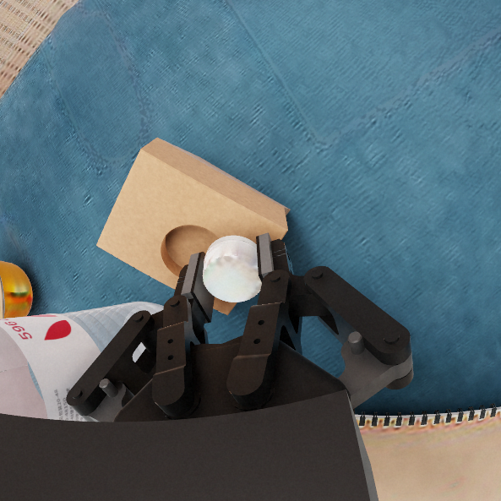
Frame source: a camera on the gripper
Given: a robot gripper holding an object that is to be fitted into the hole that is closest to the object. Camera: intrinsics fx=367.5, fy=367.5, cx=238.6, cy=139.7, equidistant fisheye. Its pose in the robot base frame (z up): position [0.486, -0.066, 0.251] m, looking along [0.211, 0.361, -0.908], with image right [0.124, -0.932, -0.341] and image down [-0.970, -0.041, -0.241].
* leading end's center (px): [234, 259]
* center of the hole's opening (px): [192, 254]
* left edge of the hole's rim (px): [160, 246]
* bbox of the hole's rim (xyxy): [160, 224, 225, 281]
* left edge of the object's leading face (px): [206, 253]
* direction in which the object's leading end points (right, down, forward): [0.03, -0.24, 0.97]
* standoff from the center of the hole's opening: 9 mm
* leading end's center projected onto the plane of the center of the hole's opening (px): [235, 252]
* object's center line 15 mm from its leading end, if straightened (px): [232, 274]

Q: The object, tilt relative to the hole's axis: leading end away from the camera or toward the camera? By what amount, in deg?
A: toward, 2 degrees

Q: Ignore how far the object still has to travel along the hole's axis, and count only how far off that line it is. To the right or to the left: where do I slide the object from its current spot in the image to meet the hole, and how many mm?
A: To the left, 23 mm

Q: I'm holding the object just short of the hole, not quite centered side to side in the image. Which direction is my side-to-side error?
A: Rightward.

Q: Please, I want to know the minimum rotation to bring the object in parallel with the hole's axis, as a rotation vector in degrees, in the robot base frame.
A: [-1, 3, 0]

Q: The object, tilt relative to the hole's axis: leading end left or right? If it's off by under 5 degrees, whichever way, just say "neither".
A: neither

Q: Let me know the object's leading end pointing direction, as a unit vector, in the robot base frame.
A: [0.44, 0.33, -0.84]

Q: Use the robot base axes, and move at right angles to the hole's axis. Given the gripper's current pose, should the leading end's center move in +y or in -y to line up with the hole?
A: +y

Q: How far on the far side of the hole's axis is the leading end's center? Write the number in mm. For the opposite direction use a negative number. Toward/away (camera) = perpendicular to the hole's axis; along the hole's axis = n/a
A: -8

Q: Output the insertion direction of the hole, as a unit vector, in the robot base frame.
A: [0.40, 0.32, -0.86]
